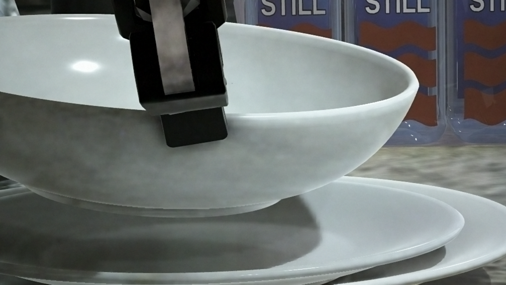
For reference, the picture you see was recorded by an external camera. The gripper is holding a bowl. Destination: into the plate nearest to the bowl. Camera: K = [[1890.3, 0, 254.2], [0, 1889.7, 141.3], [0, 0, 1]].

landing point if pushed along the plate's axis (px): [154, 213]
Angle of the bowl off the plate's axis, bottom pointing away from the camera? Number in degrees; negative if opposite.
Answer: 5
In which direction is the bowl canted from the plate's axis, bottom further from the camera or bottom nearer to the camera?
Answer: further
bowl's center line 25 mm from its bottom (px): [156, 122]
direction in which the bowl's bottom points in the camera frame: [-0.07, 0.97, 0.22]
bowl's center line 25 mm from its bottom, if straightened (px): [151, 121]
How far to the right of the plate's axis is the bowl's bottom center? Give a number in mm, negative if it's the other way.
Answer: -16.5
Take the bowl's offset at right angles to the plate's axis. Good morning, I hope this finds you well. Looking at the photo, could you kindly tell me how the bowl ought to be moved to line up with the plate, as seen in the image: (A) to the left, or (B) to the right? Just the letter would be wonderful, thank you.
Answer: B
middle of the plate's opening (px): [195, 218]
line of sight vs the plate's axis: 80 deg
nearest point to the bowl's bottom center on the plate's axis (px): [194, 186]
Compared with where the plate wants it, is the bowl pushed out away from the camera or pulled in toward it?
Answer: Pushed out
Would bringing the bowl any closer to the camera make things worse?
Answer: No
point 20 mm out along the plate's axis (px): [193, 169]
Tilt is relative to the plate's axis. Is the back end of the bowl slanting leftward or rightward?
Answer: It slants rightward.
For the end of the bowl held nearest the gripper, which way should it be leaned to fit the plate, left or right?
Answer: left
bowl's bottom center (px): [153, 181]
